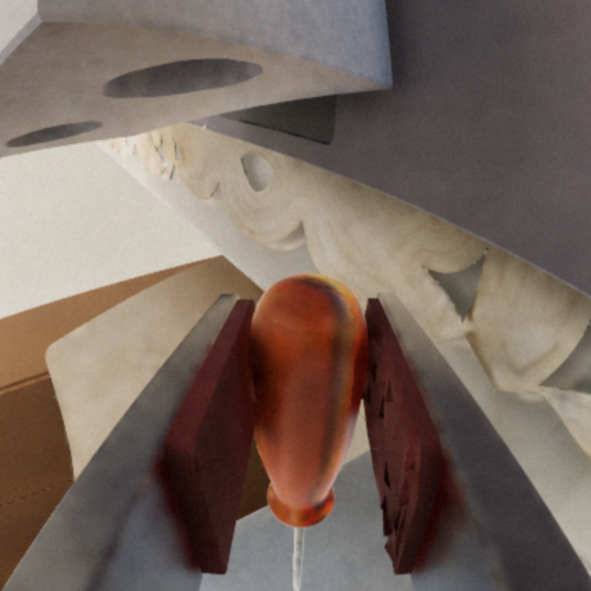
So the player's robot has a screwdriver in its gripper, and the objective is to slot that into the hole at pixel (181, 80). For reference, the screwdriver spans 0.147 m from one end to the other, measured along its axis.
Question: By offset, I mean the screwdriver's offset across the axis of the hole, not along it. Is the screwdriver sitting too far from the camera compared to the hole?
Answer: No

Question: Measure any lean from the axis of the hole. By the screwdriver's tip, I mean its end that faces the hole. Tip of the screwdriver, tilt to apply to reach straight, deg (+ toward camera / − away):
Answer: -14°

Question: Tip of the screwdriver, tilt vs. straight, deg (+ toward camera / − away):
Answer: 14°

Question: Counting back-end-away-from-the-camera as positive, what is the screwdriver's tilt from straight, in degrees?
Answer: 14 degrees

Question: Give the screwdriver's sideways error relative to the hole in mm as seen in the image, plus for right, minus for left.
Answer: +15.6 mm

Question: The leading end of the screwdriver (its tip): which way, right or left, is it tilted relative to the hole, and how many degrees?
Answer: Right, 4°
